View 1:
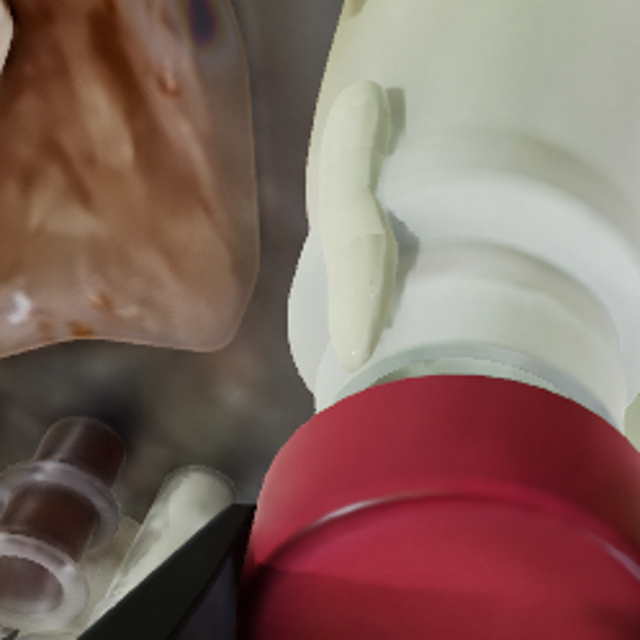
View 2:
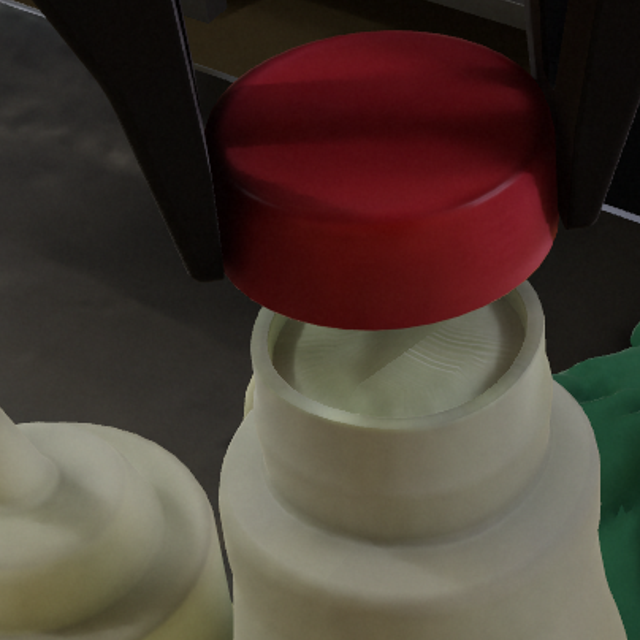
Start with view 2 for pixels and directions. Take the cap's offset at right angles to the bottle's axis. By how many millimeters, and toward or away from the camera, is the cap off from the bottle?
3.6 mm away from the camera.
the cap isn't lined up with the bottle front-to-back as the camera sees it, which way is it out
back, away from the camera
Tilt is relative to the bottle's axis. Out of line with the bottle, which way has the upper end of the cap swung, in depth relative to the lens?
Away from the lens
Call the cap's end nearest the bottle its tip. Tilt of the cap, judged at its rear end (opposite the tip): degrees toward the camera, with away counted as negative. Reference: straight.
-2°
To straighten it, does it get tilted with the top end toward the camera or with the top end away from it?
Top toward
